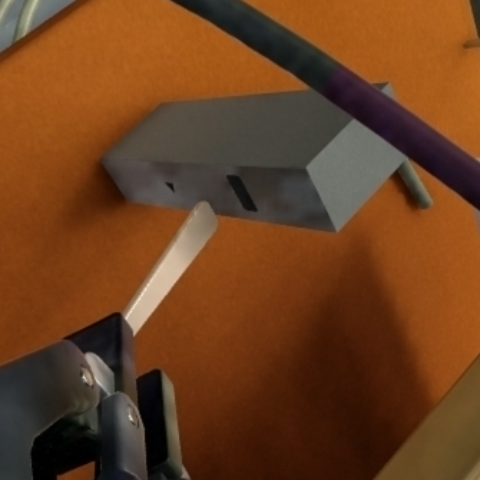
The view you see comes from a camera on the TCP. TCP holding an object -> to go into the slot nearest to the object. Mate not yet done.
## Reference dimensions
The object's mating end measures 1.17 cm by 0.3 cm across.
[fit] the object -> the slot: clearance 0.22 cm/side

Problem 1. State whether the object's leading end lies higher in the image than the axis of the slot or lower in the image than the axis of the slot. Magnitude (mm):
3.3 mm higher

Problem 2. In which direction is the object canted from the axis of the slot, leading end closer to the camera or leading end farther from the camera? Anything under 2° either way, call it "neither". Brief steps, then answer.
If it were straight, the object would be seen about 65° from end-on
It's seen about 47° from end-on
Its rear end leans 65 - 47 = 18° closer to the camera, so its leading end points farther from the camera
Answer: Farther

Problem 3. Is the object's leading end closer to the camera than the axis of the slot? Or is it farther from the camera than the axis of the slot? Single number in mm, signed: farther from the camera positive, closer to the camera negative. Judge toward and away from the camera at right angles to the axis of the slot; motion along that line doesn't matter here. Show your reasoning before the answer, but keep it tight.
Leading end at [210, 211], slot at [242, 193]
Gap along the axis ≈ 11.8 mm
Pushed straight in, it lands at [232, 189]
Its miss has a component of 4.2 px farther from the camera
Scale that way ≈ 1.37 px/mm
Offset = 4.2 / 1.37 = 3.1 mm
Answer: 3.1
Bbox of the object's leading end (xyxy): [200, 198, 220, 224]
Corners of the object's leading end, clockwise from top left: [200, 199], [207, 198], [220, 223], [213, 224]
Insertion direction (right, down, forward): [0.69, -0.68, 0.25]
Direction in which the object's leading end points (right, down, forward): [0.51, -0.67, 0.53]
